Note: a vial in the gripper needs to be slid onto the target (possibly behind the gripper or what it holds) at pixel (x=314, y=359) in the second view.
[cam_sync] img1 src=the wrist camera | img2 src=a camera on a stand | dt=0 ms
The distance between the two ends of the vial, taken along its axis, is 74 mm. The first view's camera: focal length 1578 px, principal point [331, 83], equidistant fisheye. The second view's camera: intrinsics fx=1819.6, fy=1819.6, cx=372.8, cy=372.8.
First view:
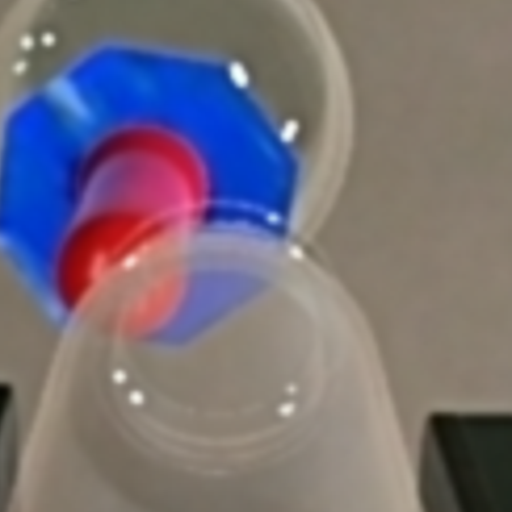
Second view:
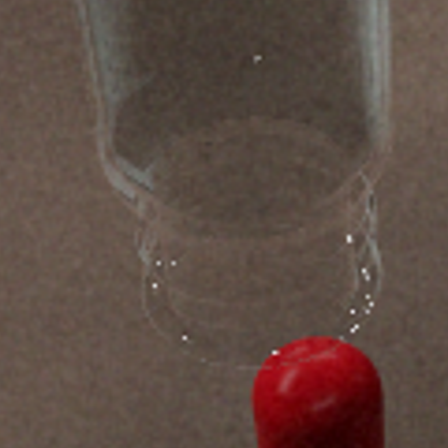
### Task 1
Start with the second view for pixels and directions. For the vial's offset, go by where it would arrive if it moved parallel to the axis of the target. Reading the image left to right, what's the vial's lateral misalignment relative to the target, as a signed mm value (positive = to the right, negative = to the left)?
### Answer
-4.3 mm
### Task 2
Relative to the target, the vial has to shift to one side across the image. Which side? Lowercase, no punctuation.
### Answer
right
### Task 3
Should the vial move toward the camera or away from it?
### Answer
toward
